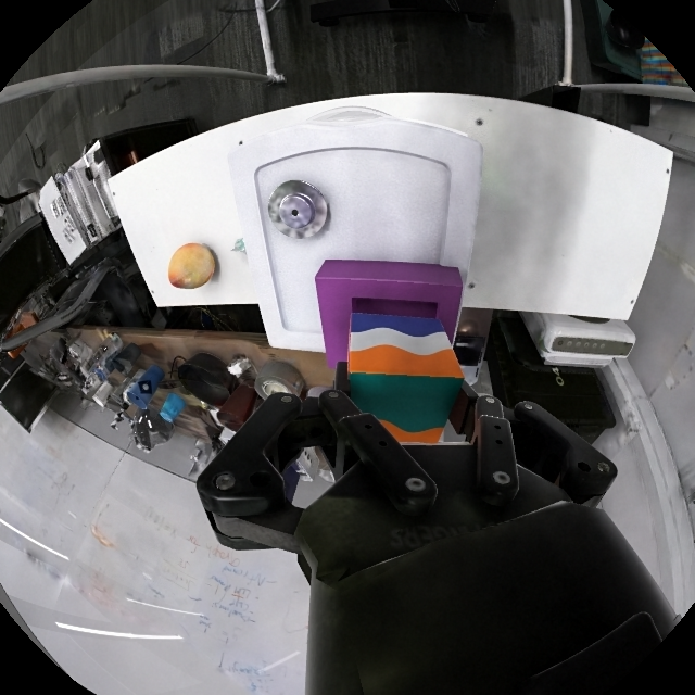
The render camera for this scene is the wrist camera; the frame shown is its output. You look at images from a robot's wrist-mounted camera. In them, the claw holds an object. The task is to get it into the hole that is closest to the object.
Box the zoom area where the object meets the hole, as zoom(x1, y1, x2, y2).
zoom(260, 170, 520, 430)
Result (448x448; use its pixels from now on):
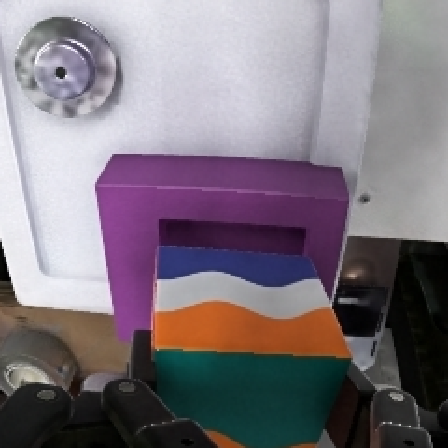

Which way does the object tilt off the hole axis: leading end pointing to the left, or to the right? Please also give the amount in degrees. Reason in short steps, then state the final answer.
Leading end at (225, 313)
50 mm back along its center line: (238, 408)
If it were straight, that would be at (210, 417)
The difference has a component of 26.0 px to the right
At about 3.14 px/mm, that's 26.0 / 3.14 = 8.3 mm
Its rear end leans asin(8.3 / 50) = 10° that way, so its leading end points to the left
=> left, 10°

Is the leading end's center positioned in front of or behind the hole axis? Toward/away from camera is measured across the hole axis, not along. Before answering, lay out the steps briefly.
Leading end at (225, 313), hole at (231, 283)
Gap along the axis ≈ 27.4 mm
Pushed straight in, it lands at (230, 270)
Its miss has a component of 12.7 px toward the viewer
Scale that way ≈ 1.82 px/mm
Offset = 12.7 / 1.82 = 7.0 mm
=> in front

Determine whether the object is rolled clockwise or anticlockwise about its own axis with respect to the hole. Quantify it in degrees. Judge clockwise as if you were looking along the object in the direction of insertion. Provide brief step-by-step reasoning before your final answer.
Across its leading end, its midline runs from (152, 308) to (294, 317)
Matched to the hole, that would run from (152, 315) to (296, 311)
So it's rolled about 6° clockwise
=> clockwise, 6°

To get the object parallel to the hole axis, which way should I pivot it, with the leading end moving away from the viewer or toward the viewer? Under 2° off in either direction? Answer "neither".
toward

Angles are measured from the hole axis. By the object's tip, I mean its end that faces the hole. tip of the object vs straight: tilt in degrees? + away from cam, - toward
+7°

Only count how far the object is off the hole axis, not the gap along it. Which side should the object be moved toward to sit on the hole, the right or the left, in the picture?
right

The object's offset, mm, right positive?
-1.3 mm

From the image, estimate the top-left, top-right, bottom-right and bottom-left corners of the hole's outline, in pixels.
(157, 218), (311, 228), (294, 340), (165, 329)

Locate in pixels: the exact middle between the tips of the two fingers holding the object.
(233, 357)

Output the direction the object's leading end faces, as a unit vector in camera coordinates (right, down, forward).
[0.03, -0.58, 0.82]

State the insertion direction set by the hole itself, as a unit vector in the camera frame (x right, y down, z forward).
[0.19, -0.65, 0.73]
